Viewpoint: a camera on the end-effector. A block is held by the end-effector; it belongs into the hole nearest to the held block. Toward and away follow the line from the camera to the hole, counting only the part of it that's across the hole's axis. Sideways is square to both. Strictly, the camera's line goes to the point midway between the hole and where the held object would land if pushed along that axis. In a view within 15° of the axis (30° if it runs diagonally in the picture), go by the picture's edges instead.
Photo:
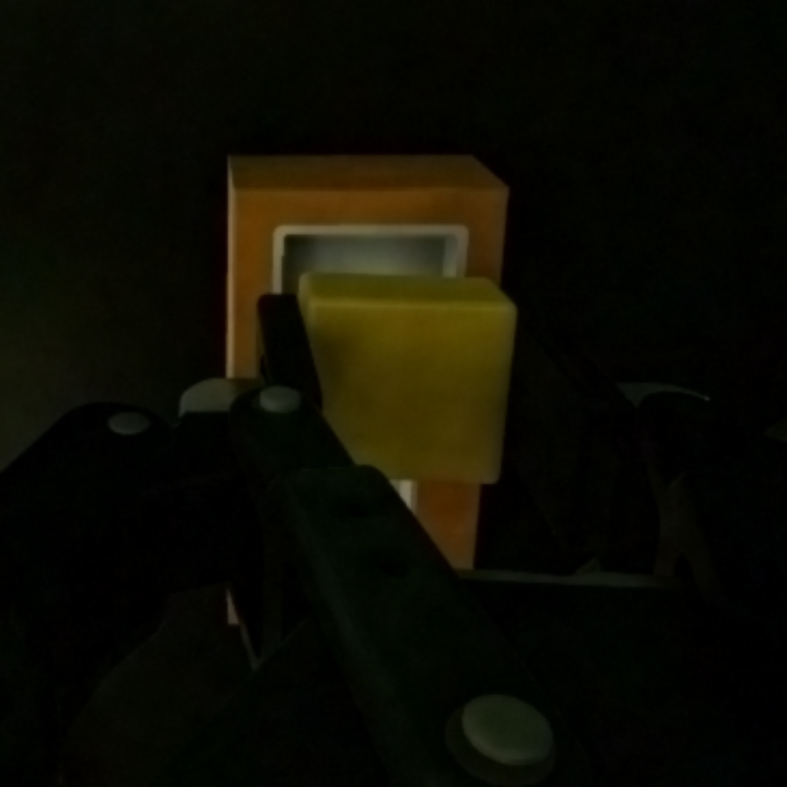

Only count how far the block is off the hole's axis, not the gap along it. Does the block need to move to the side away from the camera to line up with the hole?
Yes
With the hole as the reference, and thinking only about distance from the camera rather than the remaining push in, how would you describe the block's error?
Closer to the camera than the target
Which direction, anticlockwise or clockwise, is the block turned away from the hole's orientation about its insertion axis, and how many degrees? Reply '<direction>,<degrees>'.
clockwise,2
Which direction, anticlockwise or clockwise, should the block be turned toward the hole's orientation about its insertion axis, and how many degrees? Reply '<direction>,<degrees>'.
anticlockwise,2
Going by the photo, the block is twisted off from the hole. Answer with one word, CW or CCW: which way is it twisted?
CW
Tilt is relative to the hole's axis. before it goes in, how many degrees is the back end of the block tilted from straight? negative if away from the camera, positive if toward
+4°
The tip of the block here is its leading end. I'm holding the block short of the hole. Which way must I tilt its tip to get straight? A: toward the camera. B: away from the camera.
A
